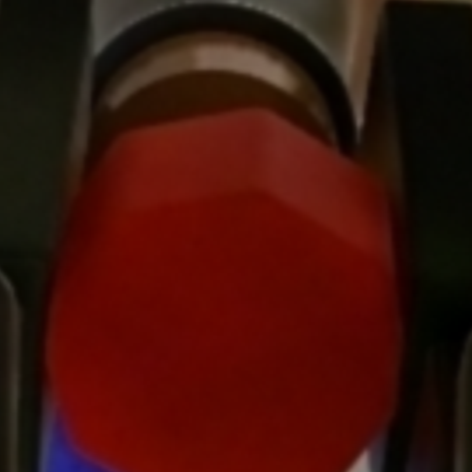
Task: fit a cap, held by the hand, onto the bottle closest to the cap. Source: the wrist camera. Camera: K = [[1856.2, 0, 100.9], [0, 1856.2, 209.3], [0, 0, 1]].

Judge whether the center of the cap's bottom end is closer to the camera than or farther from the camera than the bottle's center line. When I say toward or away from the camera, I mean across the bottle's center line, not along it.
farther

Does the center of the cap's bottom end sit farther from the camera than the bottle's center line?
yes

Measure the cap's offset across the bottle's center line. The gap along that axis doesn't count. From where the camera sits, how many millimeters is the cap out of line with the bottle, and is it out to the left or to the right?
0.8 mm, to the right

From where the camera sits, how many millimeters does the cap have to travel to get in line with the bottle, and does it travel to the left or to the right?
0.8 mm, to the left

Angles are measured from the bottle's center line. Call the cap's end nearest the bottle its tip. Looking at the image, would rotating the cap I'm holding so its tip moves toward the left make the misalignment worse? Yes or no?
No

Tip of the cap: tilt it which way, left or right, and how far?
1.6° to the left
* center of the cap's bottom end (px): (226, 270)
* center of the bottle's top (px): (211, 196)
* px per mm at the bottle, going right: 13.2
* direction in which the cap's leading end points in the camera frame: [0.07, -0.41, 0.91]
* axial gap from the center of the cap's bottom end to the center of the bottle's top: 13.3 mm
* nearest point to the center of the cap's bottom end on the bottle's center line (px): (214, 262)
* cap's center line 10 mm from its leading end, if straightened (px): (230, 329)
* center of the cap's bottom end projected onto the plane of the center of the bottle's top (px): (222, 203)
